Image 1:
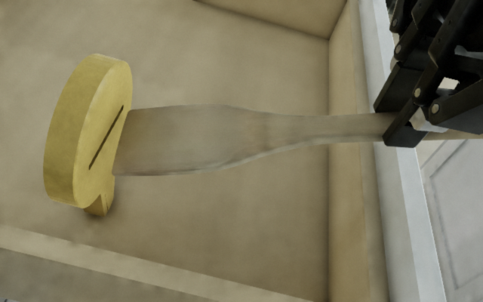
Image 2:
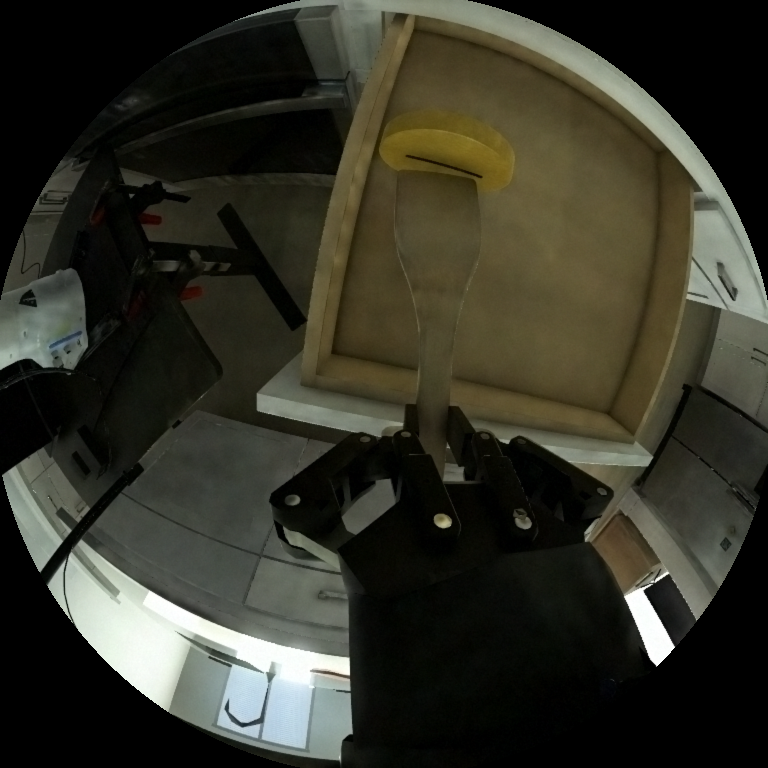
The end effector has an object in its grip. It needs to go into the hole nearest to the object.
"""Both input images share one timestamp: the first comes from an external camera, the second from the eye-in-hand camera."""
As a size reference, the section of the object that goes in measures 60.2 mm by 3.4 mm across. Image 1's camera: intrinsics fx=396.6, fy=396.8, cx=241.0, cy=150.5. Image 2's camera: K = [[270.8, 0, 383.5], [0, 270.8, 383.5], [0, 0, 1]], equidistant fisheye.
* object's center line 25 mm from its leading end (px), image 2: (438, 197)
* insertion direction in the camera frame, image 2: [0.21, -0.91, -0.37]
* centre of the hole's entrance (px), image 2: (444, 165)
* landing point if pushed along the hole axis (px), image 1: (104, 137)
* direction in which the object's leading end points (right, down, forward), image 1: [-1.00, 0.05, 0.06]
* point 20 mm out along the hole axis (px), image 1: (136, 142)
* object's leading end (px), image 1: (119, 141)

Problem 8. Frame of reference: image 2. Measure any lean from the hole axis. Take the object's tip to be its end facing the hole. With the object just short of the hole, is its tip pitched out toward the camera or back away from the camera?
Back away from the camera
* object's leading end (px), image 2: (437, 173)
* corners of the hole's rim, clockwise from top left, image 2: (405, 154), (483, 176), (481, 178), (405, 156)

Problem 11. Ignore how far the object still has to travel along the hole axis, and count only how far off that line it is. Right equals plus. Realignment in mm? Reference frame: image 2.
4.1 mm
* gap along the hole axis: 9.8 mm
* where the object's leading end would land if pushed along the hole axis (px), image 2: (439, 162)
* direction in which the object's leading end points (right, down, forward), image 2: [0.05, -1.00, -0.08]

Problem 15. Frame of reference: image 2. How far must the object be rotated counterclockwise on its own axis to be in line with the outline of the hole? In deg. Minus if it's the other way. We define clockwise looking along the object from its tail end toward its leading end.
-2

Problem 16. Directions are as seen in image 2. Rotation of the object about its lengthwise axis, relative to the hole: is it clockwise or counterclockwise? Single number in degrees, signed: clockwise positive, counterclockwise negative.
-2
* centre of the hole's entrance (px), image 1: (107, 135)
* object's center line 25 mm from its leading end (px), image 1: (155, 139)
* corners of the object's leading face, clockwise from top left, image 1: (126, 111), (127, 114), (111, 174), (109, 171)

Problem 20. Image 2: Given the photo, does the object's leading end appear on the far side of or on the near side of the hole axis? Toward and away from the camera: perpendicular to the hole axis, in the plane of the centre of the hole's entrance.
near side

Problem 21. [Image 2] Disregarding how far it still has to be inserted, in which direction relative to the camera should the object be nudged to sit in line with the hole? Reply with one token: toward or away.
away

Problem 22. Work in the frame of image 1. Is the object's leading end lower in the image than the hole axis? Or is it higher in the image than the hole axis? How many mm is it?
lower, 1.9 mm

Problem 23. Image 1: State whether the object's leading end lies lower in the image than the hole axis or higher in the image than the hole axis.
lower
